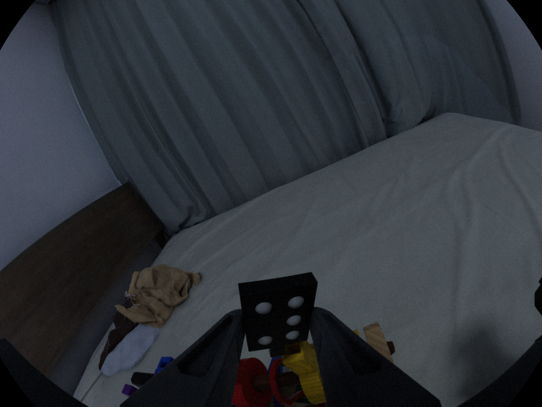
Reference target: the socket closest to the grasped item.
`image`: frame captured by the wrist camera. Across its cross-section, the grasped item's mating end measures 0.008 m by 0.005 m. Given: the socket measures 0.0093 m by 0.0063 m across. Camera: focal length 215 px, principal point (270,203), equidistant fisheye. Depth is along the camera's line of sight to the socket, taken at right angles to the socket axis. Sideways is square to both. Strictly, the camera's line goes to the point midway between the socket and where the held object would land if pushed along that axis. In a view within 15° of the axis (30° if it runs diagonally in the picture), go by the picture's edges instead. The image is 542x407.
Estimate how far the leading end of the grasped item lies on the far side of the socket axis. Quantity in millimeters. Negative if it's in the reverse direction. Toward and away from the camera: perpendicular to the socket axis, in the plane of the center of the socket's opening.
-5.3
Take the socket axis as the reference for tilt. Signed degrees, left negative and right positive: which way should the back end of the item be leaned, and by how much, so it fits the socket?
-22°
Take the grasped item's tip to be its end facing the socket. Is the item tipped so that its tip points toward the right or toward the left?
Its tip points toward the left.
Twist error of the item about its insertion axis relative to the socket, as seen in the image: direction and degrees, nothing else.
counterclockwise 14°
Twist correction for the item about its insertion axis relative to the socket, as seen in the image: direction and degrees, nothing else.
clockwise 14°
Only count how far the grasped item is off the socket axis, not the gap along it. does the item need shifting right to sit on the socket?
yes
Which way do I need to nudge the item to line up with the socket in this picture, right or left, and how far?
Right, 8.8 mm
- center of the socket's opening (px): (292,349)
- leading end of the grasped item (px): (276,354)
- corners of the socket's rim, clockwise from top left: (285,346), (299,342), (300,352), (285,355)
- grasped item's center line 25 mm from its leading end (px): (277,330)
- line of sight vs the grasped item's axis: 28°
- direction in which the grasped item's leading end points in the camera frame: [0.01, 0.93, 0.36]
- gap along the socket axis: 14.0 mm
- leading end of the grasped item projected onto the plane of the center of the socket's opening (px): (287,363)
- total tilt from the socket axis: 27°
